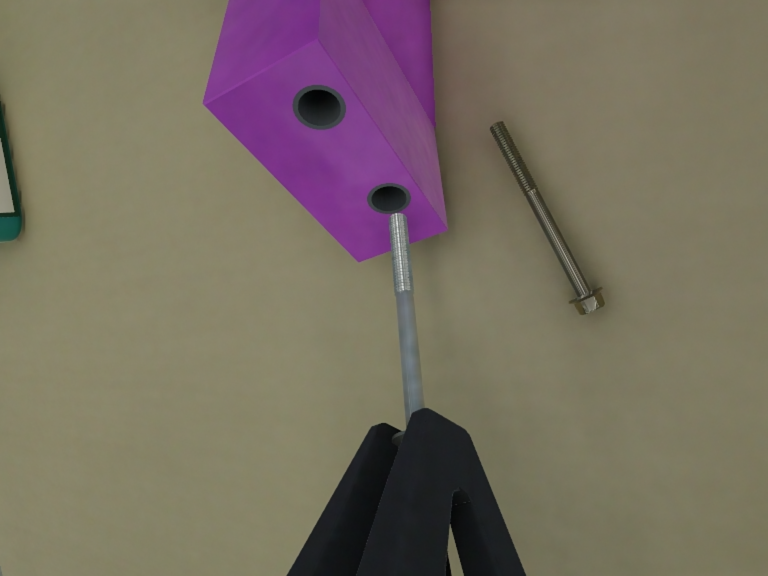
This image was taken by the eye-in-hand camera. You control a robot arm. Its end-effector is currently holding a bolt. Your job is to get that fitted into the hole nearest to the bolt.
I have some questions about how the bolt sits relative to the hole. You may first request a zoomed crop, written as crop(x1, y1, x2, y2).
crop(330, 130, 480, 280)
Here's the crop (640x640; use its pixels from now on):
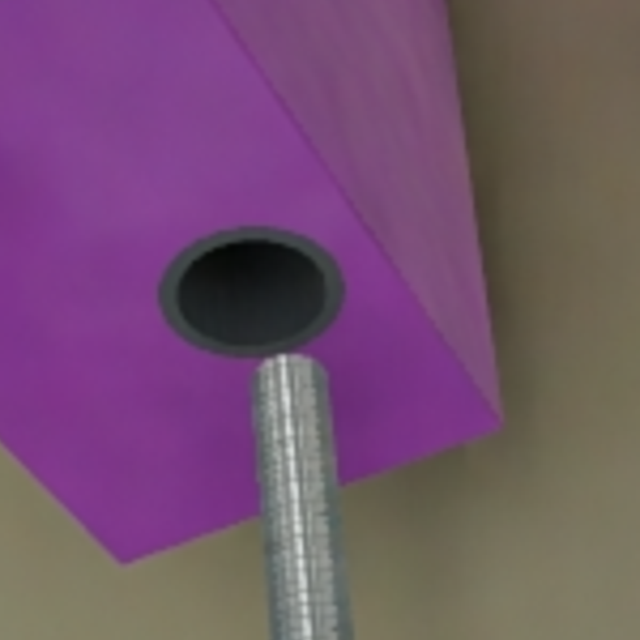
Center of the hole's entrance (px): (251, 294)
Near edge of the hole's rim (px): (248, 239)
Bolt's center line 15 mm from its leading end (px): (305, 568)
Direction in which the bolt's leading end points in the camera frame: [-0.05, -0.83, 0.55]
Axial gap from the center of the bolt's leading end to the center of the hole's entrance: 3.9 mm
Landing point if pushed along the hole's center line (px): (284, 326)
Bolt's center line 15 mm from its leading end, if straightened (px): (300, 566)
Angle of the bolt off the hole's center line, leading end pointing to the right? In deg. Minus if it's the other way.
-1
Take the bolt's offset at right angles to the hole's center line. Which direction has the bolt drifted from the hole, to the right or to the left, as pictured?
It has drifted to the right.
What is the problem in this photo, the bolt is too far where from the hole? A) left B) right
B
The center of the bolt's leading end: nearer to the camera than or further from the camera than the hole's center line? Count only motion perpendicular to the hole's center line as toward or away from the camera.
Further
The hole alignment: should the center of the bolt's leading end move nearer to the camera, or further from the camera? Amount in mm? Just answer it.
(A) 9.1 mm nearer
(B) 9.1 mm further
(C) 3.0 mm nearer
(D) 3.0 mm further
C
